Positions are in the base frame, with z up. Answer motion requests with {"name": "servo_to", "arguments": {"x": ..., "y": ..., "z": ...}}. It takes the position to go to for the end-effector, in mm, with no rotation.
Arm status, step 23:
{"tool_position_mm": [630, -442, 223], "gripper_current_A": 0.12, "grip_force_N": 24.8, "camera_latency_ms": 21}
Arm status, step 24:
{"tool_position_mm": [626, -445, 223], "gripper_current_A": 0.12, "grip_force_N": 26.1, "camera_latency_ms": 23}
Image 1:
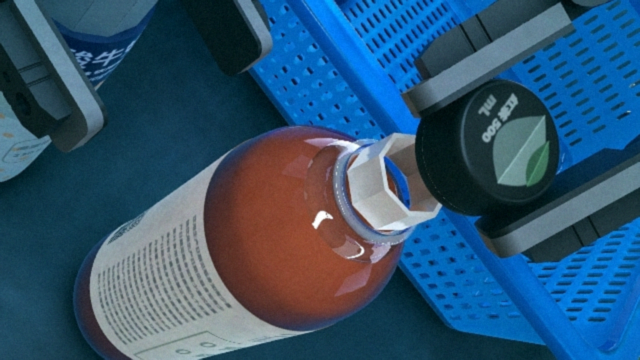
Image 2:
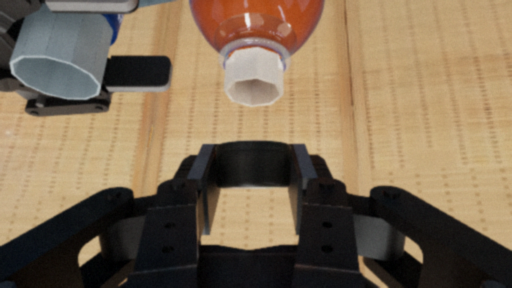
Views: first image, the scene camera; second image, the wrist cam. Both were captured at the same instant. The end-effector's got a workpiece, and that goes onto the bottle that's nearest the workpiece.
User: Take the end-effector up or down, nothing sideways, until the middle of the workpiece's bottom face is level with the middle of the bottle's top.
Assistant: {"name": "servo_to", "arguments": {"x": 626, "y": -445, "z": 200}}
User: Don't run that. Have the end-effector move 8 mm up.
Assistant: {"name": "servo_to", "arguments": {"x": 626, "y": -445, "z": 231}}
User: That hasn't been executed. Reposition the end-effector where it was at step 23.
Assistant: {"name": "servo_to", "arguments": {"x": 630, "y": -442, "z": 223}}
